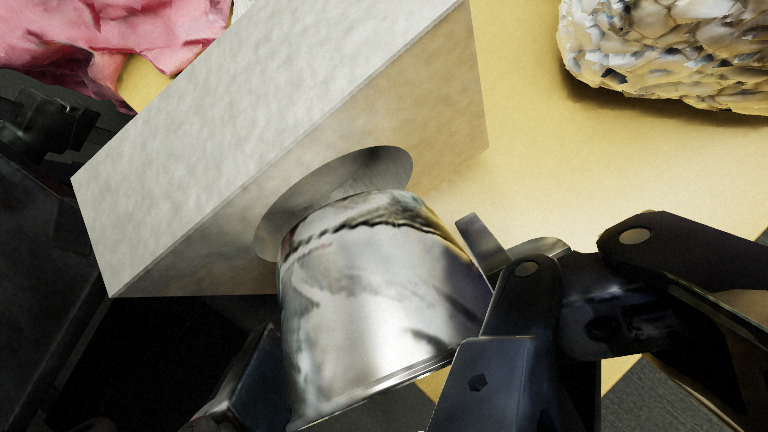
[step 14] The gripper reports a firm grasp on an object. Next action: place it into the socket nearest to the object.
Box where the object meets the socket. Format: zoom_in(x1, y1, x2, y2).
zoom_in(140, 72, 500, 432)
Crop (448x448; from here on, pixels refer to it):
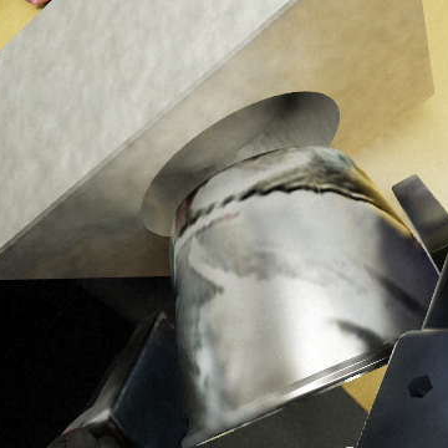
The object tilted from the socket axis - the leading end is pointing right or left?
Right
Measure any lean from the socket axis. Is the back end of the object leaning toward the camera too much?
Yes
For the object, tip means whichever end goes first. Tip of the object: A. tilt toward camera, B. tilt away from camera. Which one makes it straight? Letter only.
A
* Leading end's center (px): (265, 197)
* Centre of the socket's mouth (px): (248, 171)
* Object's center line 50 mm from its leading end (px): (327, 361)
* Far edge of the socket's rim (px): (268, 203)
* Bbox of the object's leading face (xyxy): [171, 142, 350, 241]
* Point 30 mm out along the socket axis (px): (299, 250)
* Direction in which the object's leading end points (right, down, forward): [-0.36, -0.83, 0.42]
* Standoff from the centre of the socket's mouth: 10 mm
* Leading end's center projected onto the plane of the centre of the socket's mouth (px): (248, 171)
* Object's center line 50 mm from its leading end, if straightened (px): (359, 344)
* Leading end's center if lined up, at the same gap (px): (265, 198)
